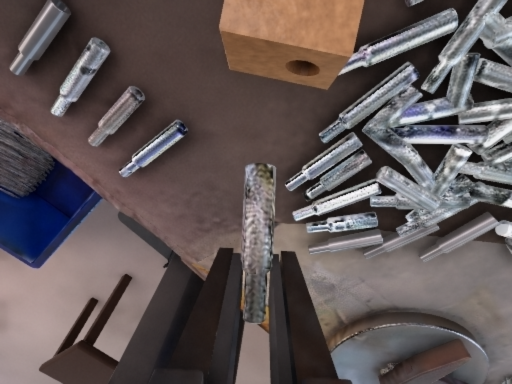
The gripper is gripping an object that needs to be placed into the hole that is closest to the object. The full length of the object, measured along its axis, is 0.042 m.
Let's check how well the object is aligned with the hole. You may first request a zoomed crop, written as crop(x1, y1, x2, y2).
crop(110, 0, 420, 310)
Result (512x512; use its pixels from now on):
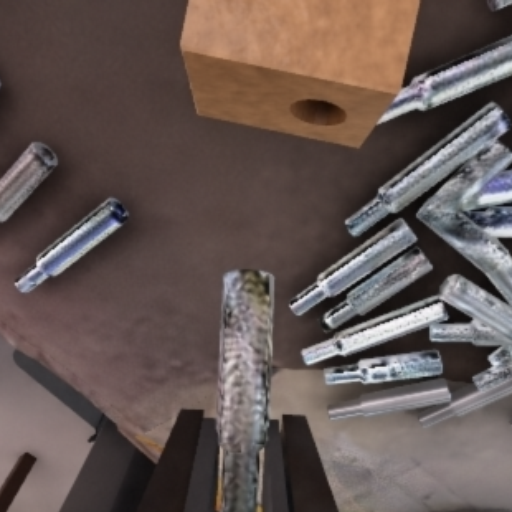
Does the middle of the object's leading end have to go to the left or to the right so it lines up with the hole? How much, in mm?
right, 6 mm
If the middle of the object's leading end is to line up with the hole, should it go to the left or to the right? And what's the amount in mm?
right, 6 mm
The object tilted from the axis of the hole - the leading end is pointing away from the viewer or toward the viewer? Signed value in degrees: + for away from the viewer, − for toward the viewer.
10
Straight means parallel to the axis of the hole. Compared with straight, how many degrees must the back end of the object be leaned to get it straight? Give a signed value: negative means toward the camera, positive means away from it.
+10°
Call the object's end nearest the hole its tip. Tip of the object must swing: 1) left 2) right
2
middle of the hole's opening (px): (317, 113)
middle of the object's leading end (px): (248, 275)
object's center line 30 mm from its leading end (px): (241, 452)
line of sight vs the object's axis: 77 degrees
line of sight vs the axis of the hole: 67 degrees
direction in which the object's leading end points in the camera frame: [0.04, -0.99, 0.14]
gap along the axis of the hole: 29 mm
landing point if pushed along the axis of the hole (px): (283, 110)
